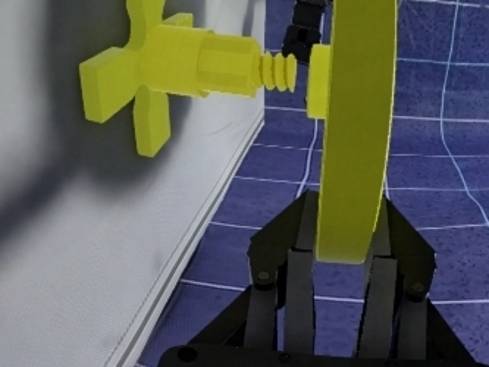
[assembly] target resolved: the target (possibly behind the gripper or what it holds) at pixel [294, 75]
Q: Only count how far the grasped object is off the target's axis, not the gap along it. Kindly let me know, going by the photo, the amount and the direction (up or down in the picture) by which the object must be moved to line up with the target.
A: Up, 2.2 mm
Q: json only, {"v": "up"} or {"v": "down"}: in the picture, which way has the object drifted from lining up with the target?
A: {"v": "down"}
